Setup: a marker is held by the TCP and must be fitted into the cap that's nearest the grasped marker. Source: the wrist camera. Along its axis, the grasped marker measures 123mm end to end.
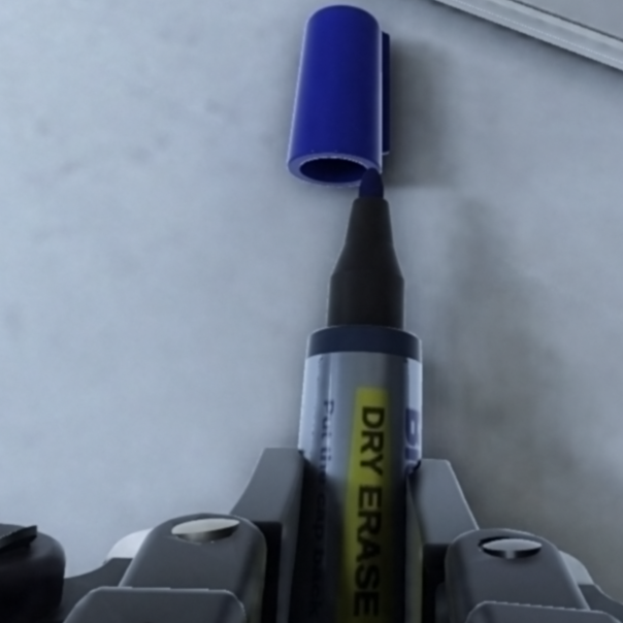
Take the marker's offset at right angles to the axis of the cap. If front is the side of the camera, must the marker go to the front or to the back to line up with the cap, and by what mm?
To the back, 9.4 mm.

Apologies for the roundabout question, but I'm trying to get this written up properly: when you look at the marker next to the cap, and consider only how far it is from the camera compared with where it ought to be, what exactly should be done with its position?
Move it farther from the camera

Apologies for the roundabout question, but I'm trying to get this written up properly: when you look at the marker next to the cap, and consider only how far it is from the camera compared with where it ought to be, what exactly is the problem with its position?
It's too close to the camera

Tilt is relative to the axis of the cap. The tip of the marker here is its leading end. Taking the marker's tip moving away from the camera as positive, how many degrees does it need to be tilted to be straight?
-3°

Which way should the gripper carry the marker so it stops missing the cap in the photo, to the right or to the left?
It should carry it to the left.

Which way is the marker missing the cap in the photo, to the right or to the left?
It's missing it to the right.
